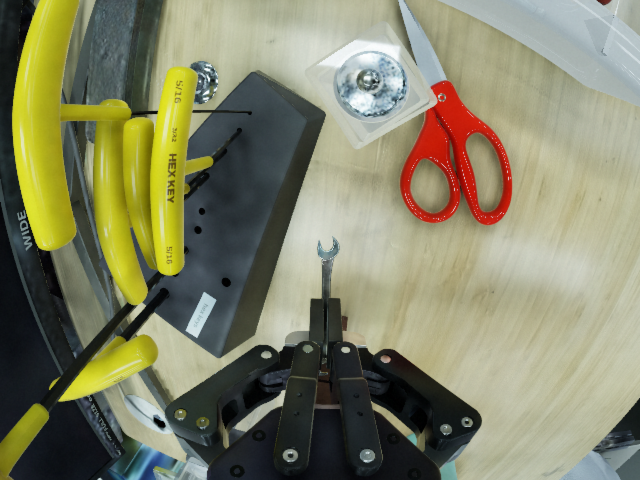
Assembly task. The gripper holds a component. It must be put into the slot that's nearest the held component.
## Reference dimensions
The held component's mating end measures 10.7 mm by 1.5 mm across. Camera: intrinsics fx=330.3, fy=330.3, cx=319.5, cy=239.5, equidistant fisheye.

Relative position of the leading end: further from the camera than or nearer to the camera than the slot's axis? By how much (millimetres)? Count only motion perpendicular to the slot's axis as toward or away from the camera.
further, 4.0 mm
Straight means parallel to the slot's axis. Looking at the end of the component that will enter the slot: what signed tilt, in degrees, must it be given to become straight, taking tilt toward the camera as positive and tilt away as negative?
-14.0°
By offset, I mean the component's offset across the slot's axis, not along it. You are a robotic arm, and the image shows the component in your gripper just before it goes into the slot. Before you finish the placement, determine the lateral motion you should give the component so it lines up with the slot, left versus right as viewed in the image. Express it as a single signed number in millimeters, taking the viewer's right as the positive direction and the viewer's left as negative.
+3.0 mm
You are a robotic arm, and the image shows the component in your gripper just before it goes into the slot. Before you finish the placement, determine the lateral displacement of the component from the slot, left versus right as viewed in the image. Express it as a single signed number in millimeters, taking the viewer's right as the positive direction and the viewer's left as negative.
-3.0 mm
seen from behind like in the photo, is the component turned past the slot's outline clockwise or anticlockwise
anticlockwise
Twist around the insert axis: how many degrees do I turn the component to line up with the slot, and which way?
11.9°, clockwise
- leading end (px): [321, 375]
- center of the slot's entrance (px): [325, 381]
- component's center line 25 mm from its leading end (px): [323, 341]
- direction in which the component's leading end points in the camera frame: [-0.05, 0.98, 0.18]
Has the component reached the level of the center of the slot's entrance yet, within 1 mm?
yes
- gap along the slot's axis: 0.8 mm
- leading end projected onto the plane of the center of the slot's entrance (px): [321, 376]
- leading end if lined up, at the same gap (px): [325, 380]
